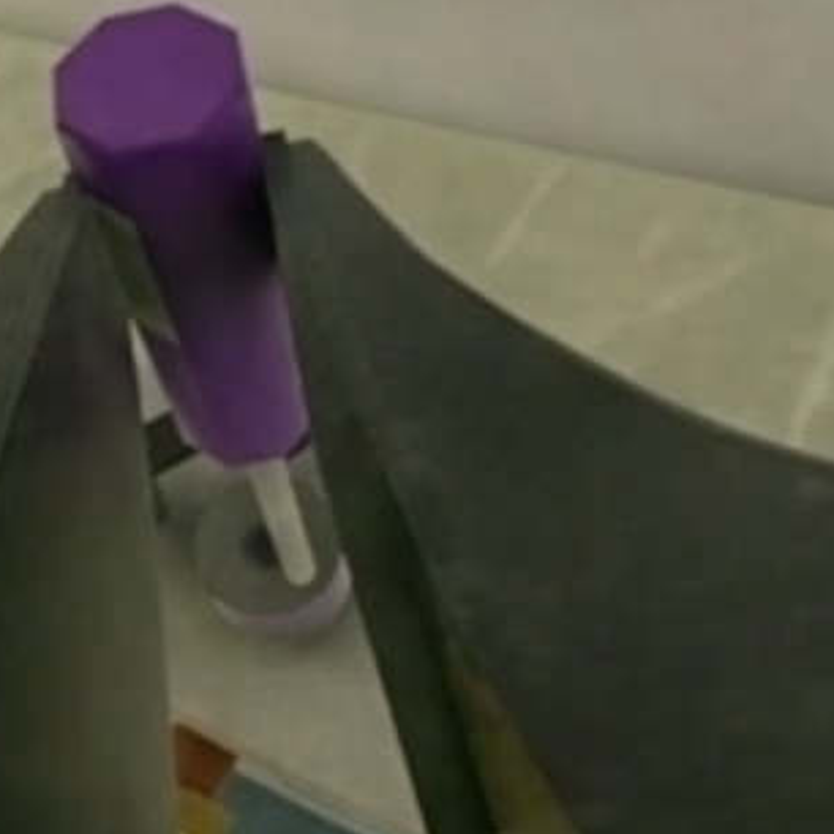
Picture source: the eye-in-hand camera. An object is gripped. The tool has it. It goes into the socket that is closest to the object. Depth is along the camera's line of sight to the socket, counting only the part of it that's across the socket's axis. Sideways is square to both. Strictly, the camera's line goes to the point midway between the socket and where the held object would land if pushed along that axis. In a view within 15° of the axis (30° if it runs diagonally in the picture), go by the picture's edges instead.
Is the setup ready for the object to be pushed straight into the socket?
Not yet. Swing the object's top 3° closer to the camera, pivoting on its bottom. Move the object 3.7 mm left and 10.8 mm farther from the camera. Then guide it straight in.
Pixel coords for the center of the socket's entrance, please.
(267, 544)
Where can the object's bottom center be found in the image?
(302, 577)
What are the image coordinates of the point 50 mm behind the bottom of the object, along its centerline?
(267, 468)
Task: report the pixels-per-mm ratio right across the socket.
5.4
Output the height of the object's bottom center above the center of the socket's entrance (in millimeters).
8.4 mm
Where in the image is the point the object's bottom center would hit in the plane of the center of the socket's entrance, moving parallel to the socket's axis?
(306, 589)
